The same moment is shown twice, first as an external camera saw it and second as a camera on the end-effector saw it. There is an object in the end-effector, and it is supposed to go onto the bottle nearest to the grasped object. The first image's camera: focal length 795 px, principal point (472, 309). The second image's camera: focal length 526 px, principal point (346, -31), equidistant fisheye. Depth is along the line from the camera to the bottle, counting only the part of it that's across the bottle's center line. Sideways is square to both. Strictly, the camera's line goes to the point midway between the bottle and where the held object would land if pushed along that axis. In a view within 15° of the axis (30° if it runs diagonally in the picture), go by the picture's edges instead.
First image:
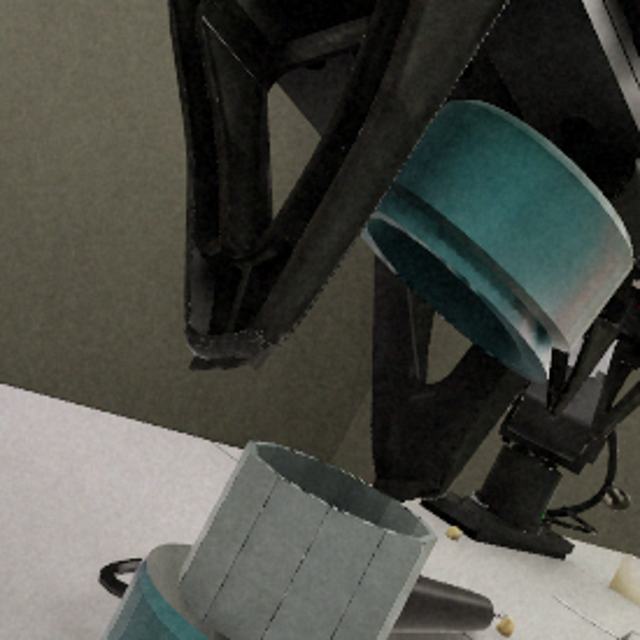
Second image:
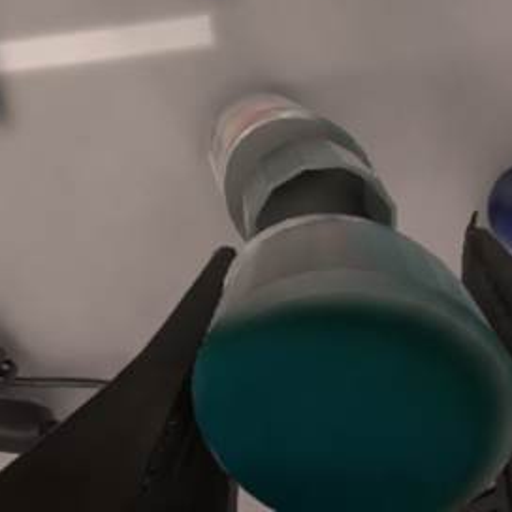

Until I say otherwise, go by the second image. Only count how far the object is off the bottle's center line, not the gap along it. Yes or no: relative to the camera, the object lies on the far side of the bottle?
Yes
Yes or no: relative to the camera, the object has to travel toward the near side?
Yes
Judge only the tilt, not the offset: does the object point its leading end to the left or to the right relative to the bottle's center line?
right
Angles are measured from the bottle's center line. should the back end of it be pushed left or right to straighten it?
right
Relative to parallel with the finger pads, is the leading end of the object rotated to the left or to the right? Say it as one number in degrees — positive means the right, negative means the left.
2
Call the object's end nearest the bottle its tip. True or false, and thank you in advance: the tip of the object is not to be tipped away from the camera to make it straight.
True
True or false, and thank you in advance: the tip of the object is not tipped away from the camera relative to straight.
False
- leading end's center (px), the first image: (441, 292)
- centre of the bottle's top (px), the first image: (343, 489)
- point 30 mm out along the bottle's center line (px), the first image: (437, 308)
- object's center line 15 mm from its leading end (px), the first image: (504, 226)
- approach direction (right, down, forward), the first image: [-0.46, 0.89, -0.09]
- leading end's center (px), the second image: (348, 343)
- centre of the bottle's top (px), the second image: (325, 232)
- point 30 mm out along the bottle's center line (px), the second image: (366, 306)
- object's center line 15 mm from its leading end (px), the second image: (345, 399)
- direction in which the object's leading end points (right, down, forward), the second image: [0.03, 0.19, 0.98]
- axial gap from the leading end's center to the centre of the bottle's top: 32.9 mm
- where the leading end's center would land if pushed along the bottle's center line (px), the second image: (308, 253)
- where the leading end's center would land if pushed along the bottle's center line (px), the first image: (343, 481)
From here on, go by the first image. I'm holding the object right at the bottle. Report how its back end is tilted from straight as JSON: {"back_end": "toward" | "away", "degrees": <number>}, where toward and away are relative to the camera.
{"back_end": "away", "degrees": 6}
